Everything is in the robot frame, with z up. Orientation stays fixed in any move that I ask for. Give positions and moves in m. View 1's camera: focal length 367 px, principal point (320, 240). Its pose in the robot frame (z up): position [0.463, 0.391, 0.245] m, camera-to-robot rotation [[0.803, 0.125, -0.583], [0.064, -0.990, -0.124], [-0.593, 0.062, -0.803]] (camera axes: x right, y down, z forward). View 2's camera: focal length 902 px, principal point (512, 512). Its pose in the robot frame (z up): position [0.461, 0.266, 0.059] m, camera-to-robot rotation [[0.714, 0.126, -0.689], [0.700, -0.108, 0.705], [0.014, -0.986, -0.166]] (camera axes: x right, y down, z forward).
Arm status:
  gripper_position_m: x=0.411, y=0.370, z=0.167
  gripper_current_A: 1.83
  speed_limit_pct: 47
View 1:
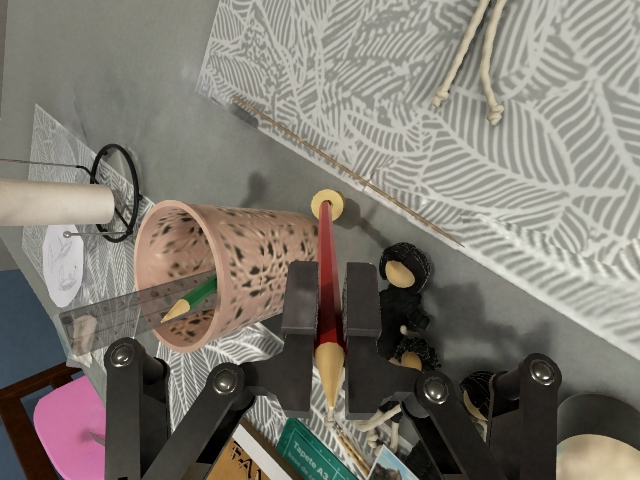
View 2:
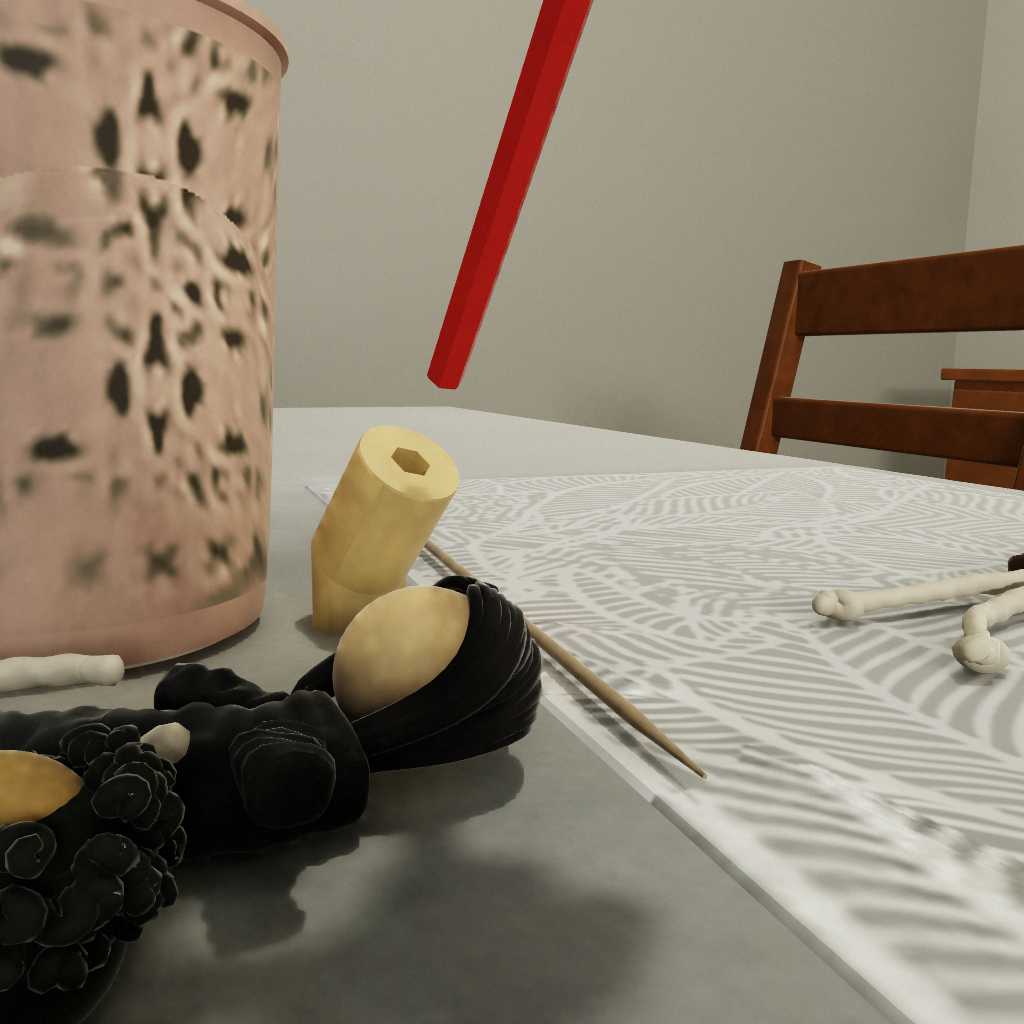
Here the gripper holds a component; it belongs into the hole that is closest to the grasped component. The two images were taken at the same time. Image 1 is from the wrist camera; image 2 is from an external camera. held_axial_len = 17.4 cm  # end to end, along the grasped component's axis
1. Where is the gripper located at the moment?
x=0.411, y=0.370, z=0.167
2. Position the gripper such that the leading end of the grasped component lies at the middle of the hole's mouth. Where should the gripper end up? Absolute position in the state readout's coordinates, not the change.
x=0.401, y=0.370, z=0.150
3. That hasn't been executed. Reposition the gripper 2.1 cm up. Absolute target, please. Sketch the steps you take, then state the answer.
Now at x=0.411, y=0.370, z=0.167
Move by x=0.000, y=0.000, z=0.021
x: 0.411 + 0.000 = 0.411
y: 0.370 + 0.000 = 0.370
z: 0.167 + 0.021 = 0.188
So: x=0.411, y=0.370, z=0.188
